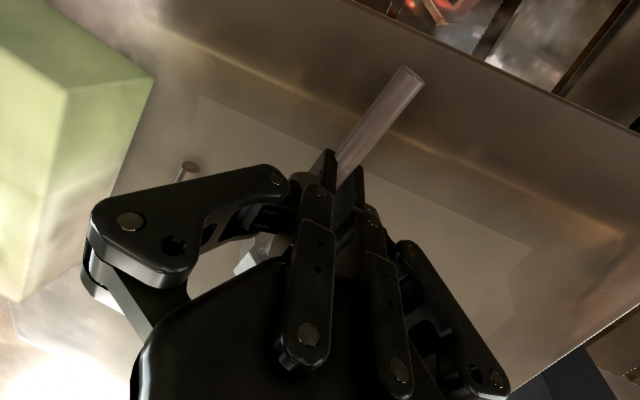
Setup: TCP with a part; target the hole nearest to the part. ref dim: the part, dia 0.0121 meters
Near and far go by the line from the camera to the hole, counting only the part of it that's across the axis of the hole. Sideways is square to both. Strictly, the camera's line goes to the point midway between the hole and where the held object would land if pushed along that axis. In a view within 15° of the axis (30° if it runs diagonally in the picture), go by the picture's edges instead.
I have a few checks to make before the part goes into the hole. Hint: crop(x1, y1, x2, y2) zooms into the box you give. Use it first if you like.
crop(220, 200, 320, 300)
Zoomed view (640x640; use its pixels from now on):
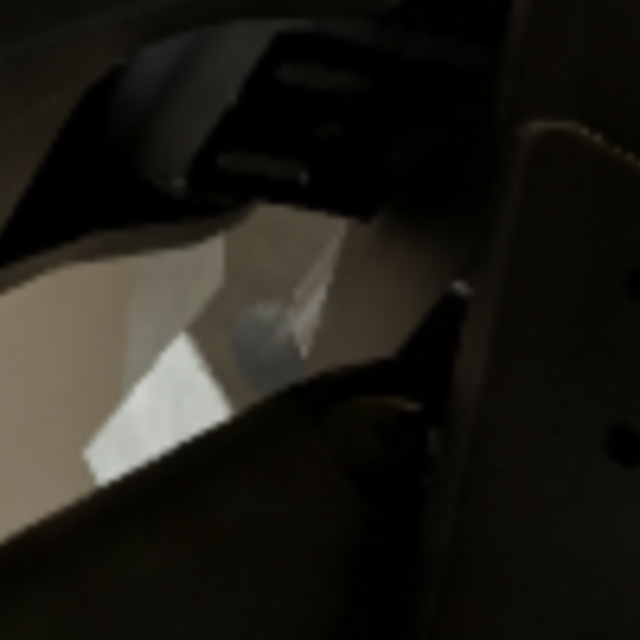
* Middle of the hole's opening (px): (288, 356)
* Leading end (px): (342, 334)
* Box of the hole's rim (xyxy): [230, 303, 345, 412]
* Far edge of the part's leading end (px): (371, 301)
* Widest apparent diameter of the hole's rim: 129 px
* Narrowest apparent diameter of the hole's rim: 90 px
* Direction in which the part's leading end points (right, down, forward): [-0.54, 0.67, 0.51]
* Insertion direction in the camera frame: [-0.58, 0.66, 0.48]
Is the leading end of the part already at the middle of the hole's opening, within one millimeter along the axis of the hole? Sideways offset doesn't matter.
No
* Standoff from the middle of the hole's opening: 7.0 mm
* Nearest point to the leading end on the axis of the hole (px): (324, 315)
